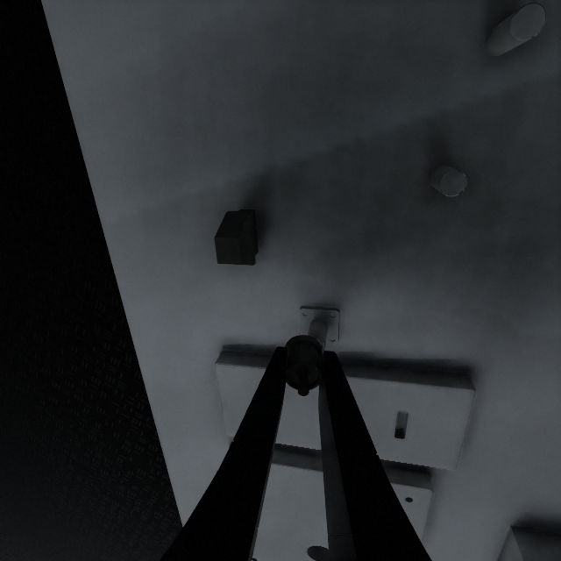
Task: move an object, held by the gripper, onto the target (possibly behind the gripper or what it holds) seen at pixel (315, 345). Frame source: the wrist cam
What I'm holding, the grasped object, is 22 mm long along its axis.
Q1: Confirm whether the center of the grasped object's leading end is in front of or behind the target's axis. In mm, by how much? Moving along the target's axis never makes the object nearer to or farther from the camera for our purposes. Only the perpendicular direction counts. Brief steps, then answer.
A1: Leading end at (303, 349), target at (315, 345)
Gap along the axis ≈ 7.3 mm
Pushed straight on, it lands at (305, 339)
Its miss has a component of 4.4 px toward the viewer
Scale that way ≈ 2.03 px/mm
Offset = 4.4 / 2.03 = 2.2 mm
So: in front, 2.2 mm
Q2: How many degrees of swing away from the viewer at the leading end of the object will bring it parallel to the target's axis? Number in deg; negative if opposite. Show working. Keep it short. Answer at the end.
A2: If it were straight, the object would be seen about 37° from end-on
It's seen about 38° from end-on
Its rear end leans 38 - 37 = 1° away from the viewer, so its leading end points toward the viewer
So: +1
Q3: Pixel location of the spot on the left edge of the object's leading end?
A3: (284, 346)
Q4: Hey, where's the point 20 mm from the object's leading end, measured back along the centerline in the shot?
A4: (303, 387)
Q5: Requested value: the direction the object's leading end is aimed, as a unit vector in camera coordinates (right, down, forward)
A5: [0.06, -0.44, 0.89]
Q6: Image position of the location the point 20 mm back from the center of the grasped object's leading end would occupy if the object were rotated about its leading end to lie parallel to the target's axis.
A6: (294, 385)
